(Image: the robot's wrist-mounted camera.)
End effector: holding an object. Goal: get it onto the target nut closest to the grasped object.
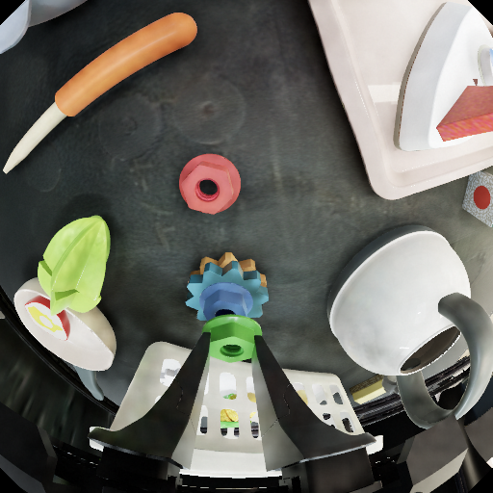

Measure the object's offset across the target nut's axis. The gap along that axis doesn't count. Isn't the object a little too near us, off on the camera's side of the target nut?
No
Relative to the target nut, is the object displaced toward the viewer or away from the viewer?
Away from the viewer
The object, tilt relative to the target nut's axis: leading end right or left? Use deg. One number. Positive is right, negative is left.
0
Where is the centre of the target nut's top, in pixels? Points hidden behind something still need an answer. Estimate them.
(225, 316)
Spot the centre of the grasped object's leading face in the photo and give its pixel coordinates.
(231, 333)
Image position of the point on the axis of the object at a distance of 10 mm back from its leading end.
(231, 347)
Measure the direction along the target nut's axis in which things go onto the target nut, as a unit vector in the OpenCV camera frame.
[-0.03, -0.52, 0.86]
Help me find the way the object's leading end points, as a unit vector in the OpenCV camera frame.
[-0.04, -0.52, 0.85]
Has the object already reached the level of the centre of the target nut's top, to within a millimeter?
no
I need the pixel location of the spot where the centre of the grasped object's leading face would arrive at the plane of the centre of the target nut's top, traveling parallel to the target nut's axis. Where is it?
(232, 319)
